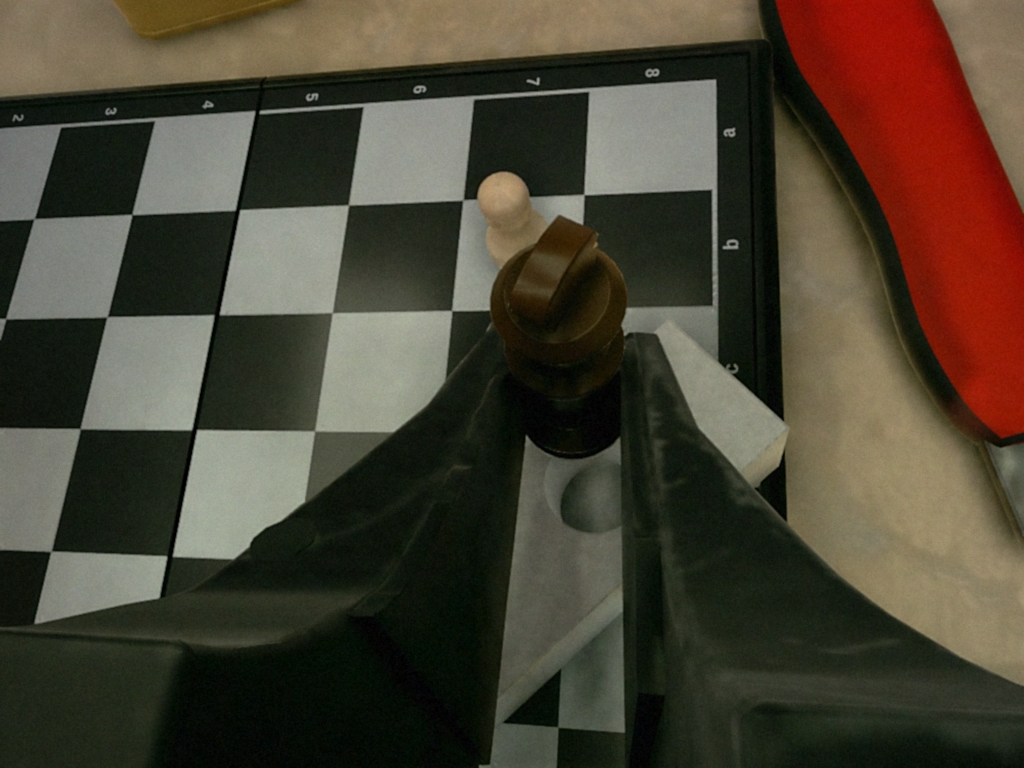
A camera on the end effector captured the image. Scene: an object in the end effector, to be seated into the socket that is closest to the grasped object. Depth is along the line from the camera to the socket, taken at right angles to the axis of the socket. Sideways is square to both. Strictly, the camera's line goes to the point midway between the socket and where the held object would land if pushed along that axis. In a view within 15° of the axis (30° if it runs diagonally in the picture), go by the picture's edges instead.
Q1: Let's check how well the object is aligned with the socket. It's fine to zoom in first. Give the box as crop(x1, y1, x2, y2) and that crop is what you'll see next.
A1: crop(400, 170, 890, 660)
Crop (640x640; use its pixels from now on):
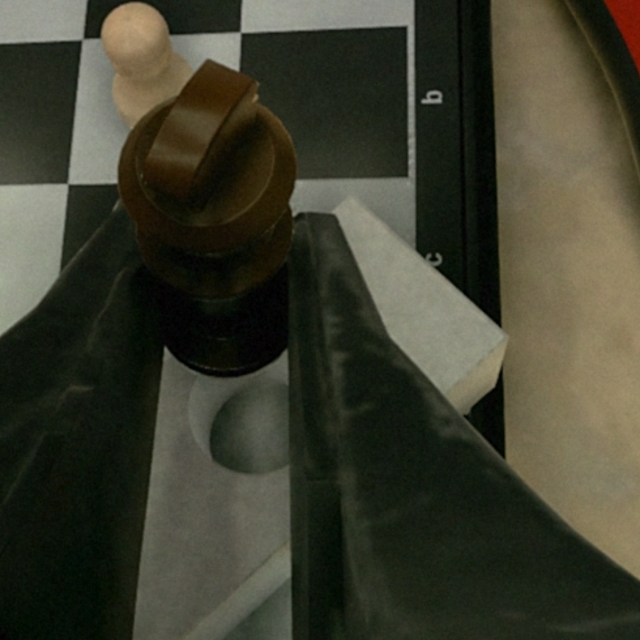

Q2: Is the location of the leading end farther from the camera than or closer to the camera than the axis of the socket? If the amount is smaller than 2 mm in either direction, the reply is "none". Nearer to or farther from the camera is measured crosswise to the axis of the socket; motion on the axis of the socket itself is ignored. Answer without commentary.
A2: farther

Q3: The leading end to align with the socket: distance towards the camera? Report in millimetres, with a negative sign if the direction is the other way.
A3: 5.0
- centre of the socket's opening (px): [254, 408]
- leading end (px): [227, 318]
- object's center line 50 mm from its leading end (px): [201, 139]
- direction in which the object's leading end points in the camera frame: [0.11, 0.35, 0.93]
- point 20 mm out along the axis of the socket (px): [237, 371]
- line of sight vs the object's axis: 19°

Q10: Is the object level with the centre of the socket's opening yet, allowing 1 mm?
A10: no
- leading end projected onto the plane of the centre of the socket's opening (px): [250, 374]
